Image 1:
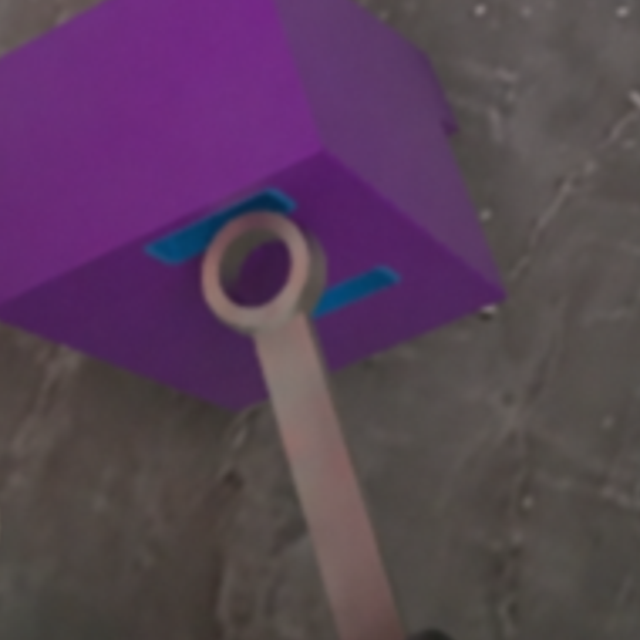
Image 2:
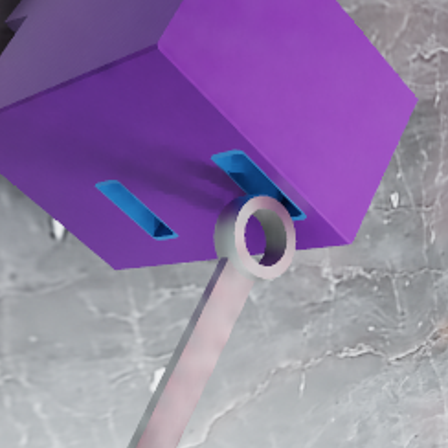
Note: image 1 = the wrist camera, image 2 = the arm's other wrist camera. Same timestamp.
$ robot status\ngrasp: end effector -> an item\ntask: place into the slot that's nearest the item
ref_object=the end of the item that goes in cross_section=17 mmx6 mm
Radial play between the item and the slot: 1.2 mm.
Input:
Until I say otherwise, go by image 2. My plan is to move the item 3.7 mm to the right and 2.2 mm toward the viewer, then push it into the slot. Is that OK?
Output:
No. That move goes the wrong way. Shift the item 3.7 mm to the left and 2.2 mm toward the viewer. Then push it straight in.
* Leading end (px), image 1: (247, 219)
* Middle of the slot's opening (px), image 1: (220, 227)
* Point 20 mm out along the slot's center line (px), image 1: (257, 359)
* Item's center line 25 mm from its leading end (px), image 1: (298, 385)
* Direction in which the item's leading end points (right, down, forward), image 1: [-0.25, -0.81, 0.53]
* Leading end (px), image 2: (272, 203)
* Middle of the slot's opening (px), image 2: (259, 187)
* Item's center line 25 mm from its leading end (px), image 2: (221, 309)
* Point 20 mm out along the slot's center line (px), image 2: (216, 270)
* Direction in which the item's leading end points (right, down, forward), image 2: [0.43, -0.83, 0.37]
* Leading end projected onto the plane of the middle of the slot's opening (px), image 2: (273, 201)
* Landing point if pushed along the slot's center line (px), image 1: (246, 215)
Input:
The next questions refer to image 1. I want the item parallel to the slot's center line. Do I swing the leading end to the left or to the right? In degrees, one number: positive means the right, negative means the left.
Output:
0.8
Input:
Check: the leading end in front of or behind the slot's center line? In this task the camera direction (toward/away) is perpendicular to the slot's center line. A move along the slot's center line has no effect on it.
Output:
In front
